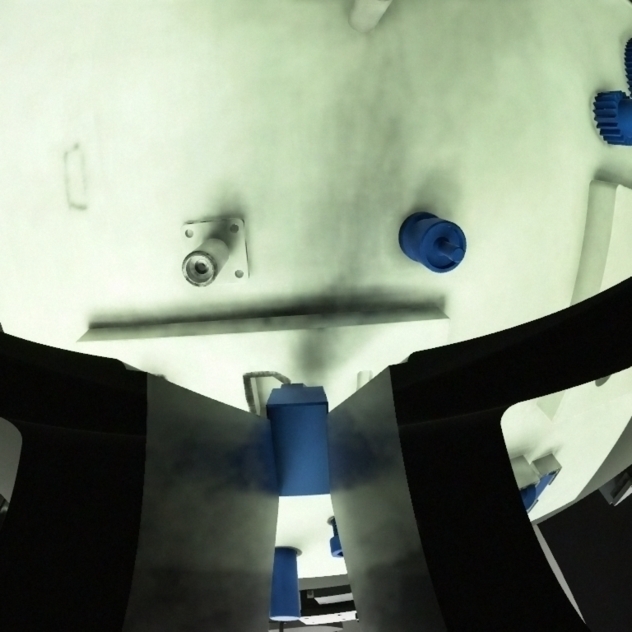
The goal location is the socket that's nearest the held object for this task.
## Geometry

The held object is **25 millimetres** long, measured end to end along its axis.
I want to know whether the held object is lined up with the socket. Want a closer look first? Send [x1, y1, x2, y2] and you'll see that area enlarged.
[180, 340, 420, 580]
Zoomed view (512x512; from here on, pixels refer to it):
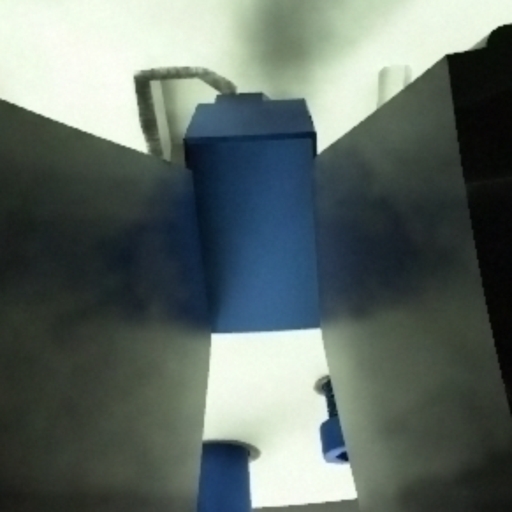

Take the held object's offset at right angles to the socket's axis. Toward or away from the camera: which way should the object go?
Away from the camera

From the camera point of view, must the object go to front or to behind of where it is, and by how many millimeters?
To behind, 4.1 mm

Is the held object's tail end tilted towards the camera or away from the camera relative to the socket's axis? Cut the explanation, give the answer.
Towards

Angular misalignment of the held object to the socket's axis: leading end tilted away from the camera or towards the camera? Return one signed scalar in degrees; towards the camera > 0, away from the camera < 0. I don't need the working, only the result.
-25

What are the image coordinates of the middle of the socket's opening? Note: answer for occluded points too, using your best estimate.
(193, 132)

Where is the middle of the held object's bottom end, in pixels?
(257, 161)

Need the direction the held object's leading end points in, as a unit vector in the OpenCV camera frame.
[-0.05, 0.01, 1.00]

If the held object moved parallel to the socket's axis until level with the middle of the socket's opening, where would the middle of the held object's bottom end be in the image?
(253, 110)
